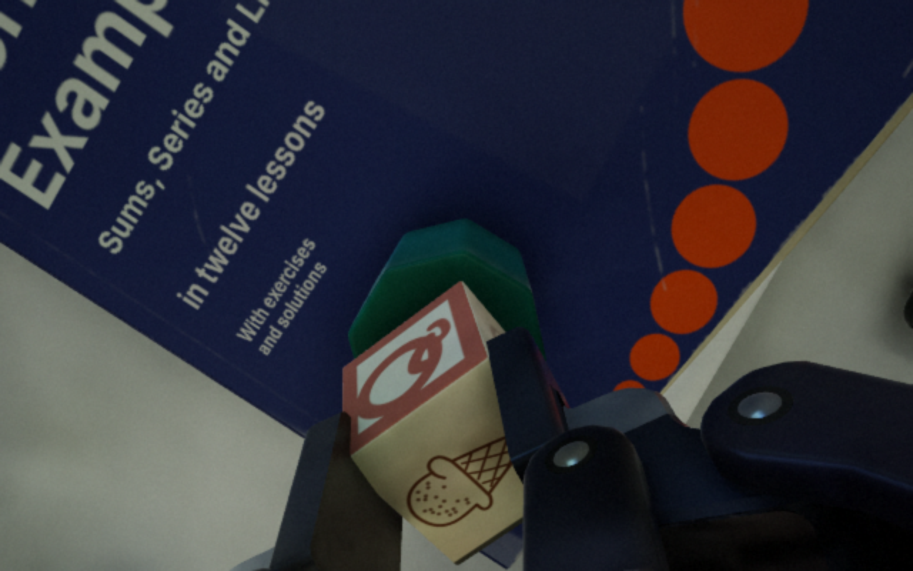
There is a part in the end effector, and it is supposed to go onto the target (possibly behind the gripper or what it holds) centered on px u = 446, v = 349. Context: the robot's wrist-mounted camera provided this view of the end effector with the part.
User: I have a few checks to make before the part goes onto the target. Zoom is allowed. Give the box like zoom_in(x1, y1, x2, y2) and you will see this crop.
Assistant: zoom_in(280, 180, 640, 540)
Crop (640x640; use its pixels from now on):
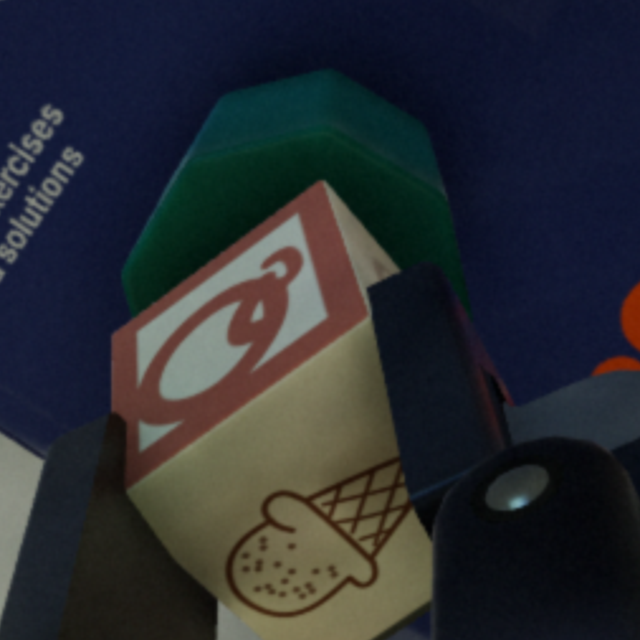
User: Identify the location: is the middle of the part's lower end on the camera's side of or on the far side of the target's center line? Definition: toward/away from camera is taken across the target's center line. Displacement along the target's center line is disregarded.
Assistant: far side
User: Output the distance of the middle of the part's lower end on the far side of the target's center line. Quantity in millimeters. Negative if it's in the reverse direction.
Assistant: 4.1
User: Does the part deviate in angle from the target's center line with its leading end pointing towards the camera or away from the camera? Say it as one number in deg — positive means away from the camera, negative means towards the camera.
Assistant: -10
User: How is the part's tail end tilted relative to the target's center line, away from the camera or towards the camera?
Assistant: away
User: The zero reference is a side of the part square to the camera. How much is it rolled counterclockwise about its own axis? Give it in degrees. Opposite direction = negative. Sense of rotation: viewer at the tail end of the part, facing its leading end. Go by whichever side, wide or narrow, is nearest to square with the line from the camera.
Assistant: 25
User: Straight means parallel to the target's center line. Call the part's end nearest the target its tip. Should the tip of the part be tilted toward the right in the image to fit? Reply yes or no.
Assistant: yes
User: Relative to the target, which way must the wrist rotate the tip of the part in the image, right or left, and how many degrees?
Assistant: Right, 10 degrees
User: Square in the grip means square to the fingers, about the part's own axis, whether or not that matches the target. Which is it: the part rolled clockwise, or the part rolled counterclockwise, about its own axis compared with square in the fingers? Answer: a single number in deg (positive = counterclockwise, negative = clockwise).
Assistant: 11
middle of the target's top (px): (296, 302)
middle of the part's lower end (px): (300, 350)
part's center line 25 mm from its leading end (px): (334, 491)
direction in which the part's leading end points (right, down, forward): [-0.14, -0.42, 0.90]
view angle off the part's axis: 33 degrees
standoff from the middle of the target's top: 4.1 mm
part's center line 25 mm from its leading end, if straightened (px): (293, 450)
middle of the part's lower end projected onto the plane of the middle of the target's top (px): (301, 336)
